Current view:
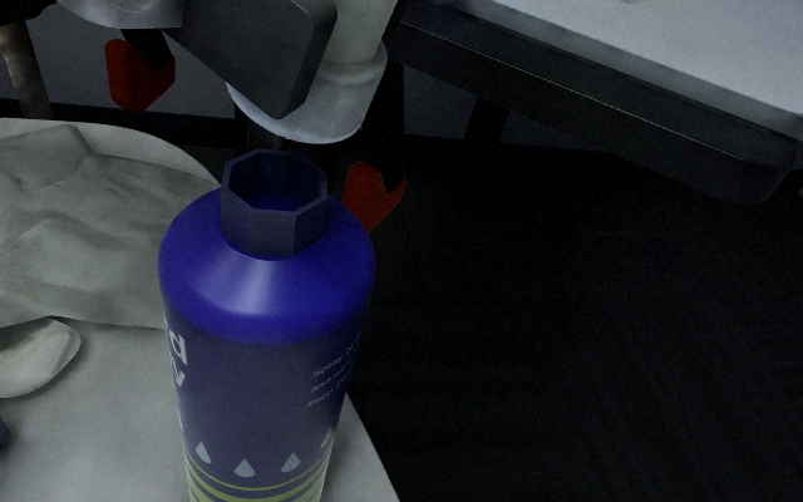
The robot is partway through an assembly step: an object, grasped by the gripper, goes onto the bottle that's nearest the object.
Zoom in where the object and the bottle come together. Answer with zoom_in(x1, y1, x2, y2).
zoom_in(160, 0, 420, 260)
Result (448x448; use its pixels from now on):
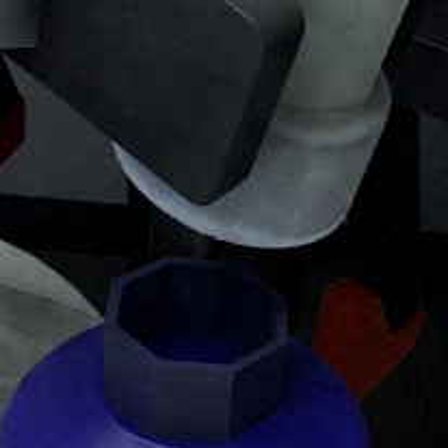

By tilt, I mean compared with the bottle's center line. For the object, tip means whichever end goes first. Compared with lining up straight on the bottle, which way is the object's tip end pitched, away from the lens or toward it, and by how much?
Away from the lens, 8°

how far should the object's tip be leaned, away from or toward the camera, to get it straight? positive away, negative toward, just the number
-8°

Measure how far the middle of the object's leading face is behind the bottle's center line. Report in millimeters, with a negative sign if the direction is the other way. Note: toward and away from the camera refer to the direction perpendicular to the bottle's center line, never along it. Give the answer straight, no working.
9

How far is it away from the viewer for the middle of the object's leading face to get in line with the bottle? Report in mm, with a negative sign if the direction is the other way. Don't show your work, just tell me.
-9

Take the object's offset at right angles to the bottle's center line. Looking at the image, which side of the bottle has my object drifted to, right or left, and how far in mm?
Right, 3 mm

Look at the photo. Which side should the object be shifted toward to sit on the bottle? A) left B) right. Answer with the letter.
A

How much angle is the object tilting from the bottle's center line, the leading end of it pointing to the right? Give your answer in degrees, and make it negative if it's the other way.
-12

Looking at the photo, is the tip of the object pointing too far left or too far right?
It's pointing too far left.

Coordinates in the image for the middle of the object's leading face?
(236, 161)

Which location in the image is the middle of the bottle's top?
(199, 311)

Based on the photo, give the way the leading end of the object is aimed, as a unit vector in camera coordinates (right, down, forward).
[-0.40, 0.57, 0.72]

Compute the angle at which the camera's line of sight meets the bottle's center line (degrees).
51 degrees

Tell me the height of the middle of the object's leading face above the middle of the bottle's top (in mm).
16 mm

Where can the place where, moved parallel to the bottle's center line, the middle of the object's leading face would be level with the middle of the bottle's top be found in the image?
(227, 269)
